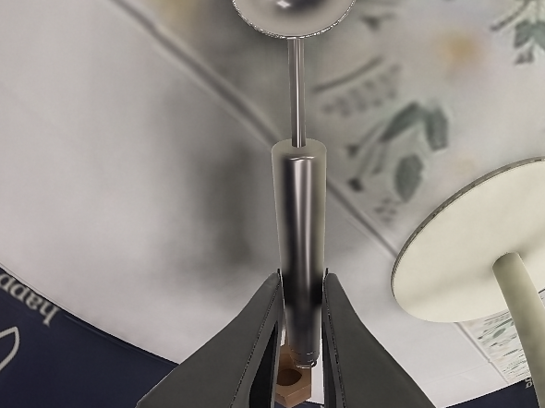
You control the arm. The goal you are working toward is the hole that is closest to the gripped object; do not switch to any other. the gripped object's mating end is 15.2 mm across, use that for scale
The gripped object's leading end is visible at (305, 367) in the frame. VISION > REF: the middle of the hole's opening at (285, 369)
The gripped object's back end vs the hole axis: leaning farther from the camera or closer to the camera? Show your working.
If it were straight, the gripped object would be seen about 18° from end-on
It's seen about 27° from end-on
Its back end leans 27 - 18 = 9° farther from the camera, so its leading end points closer to the camera
=> farther
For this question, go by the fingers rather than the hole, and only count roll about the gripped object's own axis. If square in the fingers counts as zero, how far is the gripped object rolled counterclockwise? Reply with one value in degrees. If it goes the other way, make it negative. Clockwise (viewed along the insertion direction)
0
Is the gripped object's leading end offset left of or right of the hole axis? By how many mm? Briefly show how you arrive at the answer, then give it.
Leading end at (305, 367), hole at (285, 369)
Gap along the axis ≈ 0.3 mm
Pushed straight in, it lands at (305, 367)
Its miss has a component of 19.6 px right
Scale that way ≈ 1.81 px/mm
Offset = 19.6 / 1.81 = 10.8 mm
=> 10.8 mm right
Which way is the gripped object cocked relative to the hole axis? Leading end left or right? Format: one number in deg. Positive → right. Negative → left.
-2
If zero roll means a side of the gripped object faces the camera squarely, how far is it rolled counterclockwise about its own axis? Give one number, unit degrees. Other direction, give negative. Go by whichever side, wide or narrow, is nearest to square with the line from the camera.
-3
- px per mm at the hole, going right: 1.8
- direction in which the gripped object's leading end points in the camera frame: [0.03, 0.82, 0.57]
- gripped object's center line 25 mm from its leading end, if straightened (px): (304, 352)
